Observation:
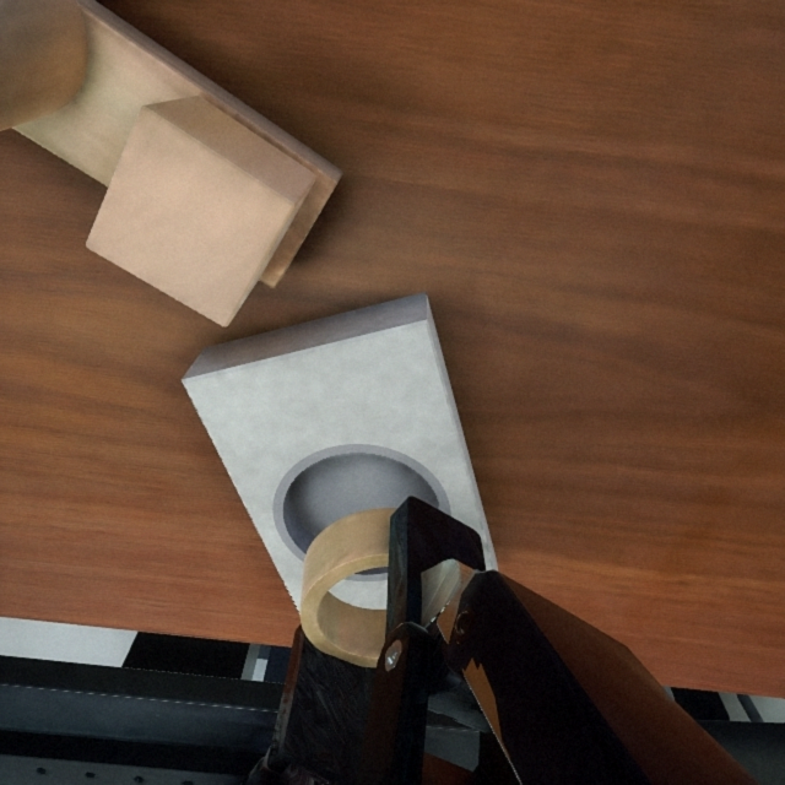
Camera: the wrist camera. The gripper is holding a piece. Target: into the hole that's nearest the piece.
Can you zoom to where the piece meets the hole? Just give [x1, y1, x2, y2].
[170, 350, 590, 770]
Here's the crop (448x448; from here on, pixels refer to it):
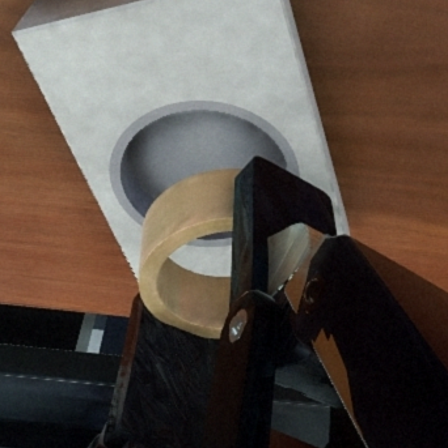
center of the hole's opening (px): (204, 179)
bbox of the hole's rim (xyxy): [120, 110, 288, 239]
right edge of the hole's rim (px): (288, 186)
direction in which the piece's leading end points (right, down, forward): [-0.07, -0.52, 0.85]
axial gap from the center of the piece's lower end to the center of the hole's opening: 18.6 mm
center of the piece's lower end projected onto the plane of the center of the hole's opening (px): (230, 178)
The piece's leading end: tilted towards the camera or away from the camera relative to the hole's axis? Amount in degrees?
towards, 2 deg
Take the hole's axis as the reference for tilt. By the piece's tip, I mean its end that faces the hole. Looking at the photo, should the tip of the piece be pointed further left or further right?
It should be pointed further right.
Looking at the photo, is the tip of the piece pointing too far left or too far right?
It's pointing too far left.
